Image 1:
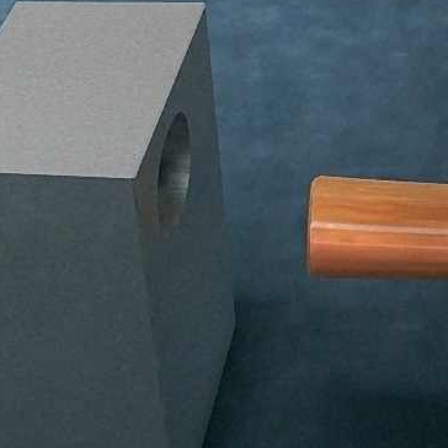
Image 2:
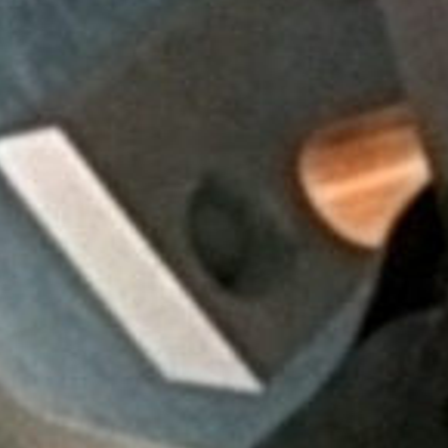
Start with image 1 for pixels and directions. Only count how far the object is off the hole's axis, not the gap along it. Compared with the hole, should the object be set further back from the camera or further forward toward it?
Further forward

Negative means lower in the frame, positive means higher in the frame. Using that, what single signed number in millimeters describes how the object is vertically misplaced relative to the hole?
-11 mm

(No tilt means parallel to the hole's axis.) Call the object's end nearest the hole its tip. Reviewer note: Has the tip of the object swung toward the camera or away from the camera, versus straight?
The tip has swung 5° toward the camera.
